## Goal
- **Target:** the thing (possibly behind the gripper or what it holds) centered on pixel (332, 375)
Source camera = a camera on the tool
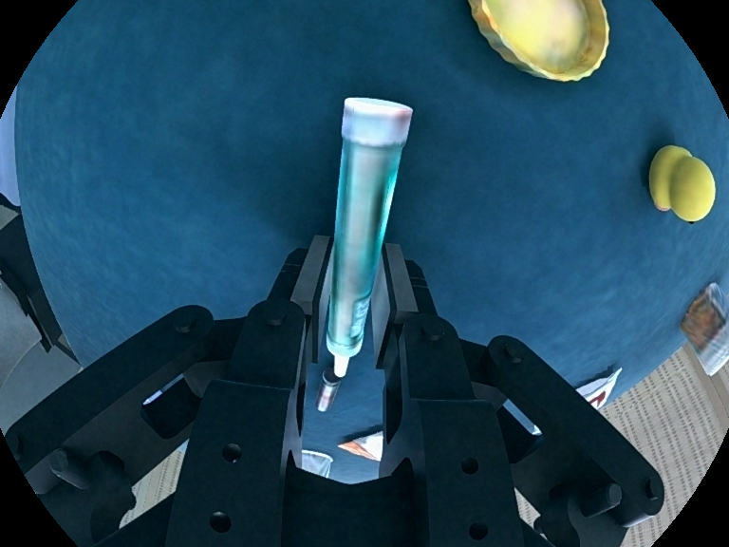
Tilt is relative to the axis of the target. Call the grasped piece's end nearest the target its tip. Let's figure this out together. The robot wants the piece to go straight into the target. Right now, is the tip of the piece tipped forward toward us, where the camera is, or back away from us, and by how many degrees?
Back away from us, 6 degrees.

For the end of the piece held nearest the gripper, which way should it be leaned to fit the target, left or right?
right

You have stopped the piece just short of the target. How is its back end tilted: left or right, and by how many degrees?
Left, 5°

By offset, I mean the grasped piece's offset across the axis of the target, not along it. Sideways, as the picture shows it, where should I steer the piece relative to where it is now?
Further left
